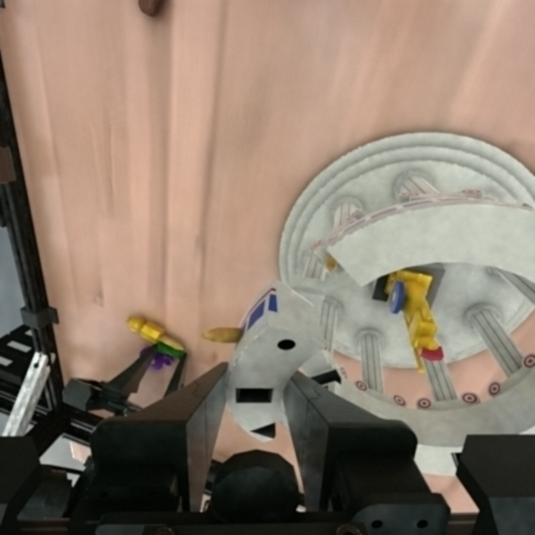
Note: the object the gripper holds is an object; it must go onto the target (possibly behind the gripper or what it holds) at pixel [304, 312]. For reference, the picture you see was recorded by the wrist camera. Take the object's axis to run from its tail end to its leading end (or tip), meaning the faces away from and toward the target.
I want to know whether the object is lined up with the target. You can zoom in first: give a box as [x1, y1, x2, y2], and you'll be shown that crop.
[110, 190, 400, 480]
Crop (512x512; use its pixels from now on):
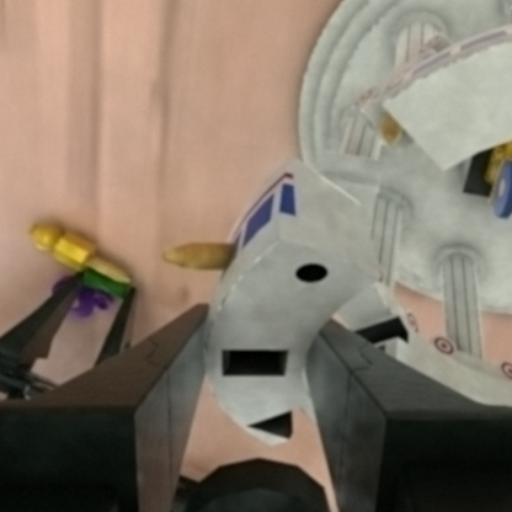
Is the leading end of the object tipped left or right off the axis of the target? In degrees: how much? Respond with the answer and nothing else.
18° left
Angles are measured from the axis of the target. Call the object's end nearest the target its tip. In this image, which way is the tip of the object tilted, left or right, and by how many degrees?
Left, 18 degrees
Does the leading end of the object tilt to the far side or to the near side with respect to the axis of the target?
Near side
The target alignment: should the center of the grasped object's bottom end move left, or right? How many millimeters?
14.1 mm right
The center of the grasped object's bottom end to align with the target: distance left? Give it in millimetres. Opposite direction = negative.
-14.1
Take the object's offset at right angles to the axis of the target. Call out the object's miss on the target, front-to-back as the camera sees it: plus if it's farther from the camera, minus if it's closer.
+3.3 mm
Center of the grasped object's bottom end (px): (280, 283)
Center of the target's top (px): (343, 215)
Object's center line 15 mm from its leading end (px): (282, 325)
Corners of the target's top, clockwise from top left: (319, 174), (379, 185), (366, 255), (311, 243)
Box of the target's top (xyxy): [311, 174, 379, 255]
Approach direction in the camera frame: [0.25, -0.41, 0.88]
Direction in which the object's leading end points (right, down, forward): [-0.03, -0.64, 0.77]
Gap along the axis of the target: 43.7 mm
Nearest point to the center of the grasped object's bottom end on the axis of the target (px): (324, 290)
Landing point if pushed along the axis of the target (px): (307, 211)
